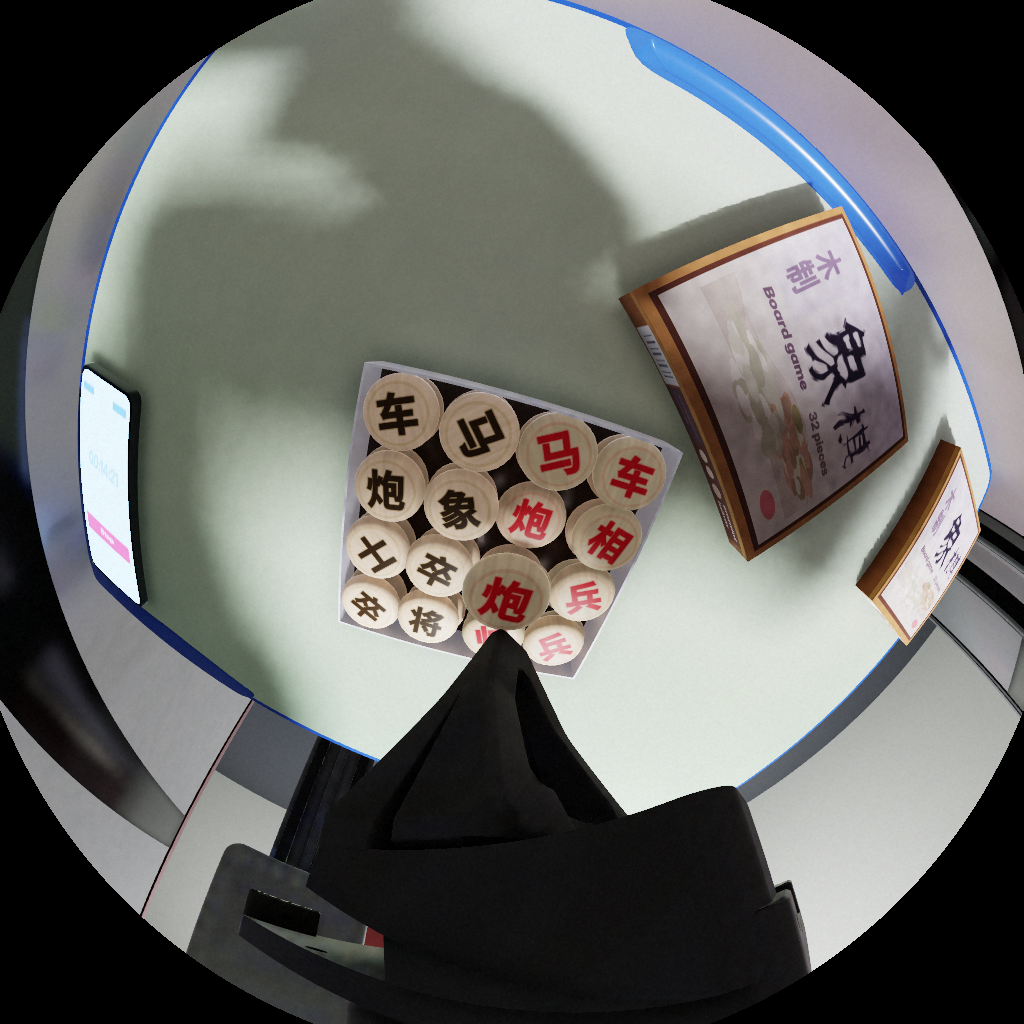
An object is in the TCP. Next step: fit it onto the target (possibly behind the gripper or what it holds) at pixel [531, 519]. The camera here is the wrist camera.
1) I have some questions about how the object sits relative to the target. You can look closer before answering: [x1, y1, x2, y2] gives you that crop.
[420, 470, 610, 660]
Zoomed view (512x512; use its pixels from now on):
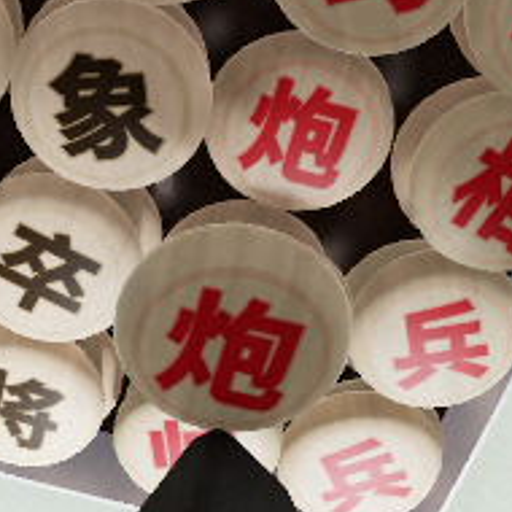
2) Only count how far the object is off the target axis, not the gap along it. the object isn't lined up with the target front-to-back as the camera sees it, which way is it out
back, away from the camera
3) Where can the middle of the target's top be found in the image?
(299, 134)
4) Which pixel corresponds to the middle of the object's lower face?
(233, 311)
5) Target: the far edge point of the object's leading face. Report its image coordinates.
(235, 396)
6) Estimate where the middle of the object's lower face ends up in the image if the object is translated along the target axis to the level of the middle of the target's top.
(240, 193)
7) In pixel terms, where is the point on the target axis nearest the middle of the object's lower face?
(306, 244)
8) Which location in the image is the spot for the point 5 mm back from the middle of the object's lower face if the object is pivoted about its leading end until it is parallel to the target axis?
(232, 336)
